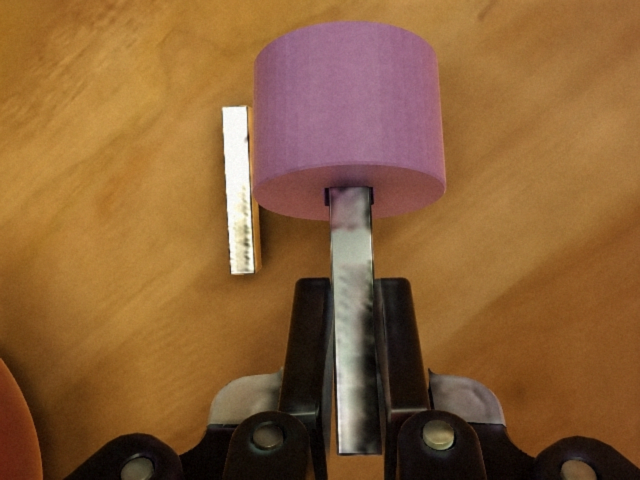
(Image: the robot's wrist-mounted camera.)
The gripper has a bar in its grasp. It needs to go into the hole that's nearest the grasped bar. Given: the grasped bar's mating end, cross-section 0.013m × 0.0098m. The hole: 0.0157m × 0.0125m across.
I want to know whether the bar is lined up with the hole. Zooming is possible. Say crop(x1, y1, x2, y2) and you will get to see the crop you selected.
crop(260, 120, 570, 430)
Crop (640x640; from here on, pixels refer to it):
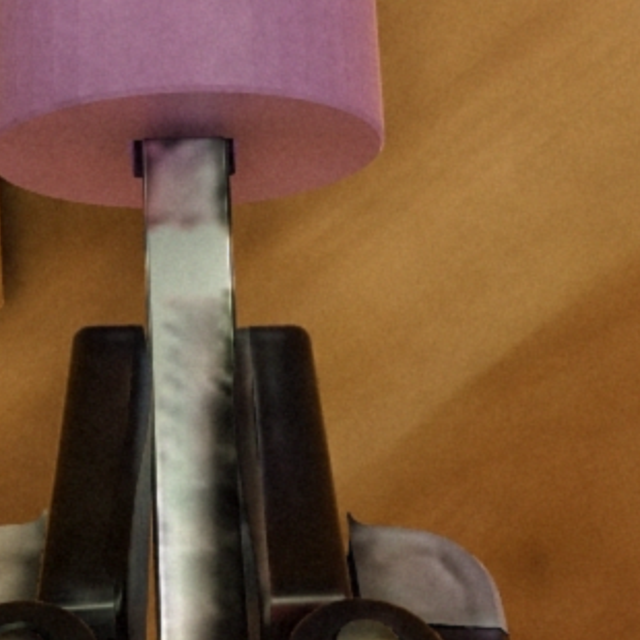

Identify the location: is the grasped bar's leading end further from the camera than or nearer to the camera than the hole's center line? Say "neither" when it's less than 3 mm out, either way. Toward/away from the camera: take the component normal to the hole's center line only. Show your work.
Leading end at (186, 154), hole at (183, 158)
Gap along the axis ≈ 1.3 mm
Pushed straight in, it lands at (185, 143)
Its miss has a component of 15.2 px nearer to the camera
Scale that way ≈ 2.58 px/mm
Offset = 15.2 / 2.58 = 5.9 mm
Answer: Nearer

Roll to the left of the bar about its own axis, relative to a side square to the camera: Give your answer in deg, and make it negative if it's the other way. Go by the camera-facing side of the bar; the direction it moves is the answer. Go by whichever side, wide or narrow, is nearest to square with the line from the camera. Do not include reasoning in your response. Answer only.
1
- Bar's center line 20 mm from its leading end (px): (189, 329)
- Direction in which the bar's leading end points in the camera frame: [0.00, -0.97, 0.26]
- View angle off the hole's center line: 73 degrees
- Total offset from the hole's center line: 5.9 mm
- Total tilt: 2 degrees
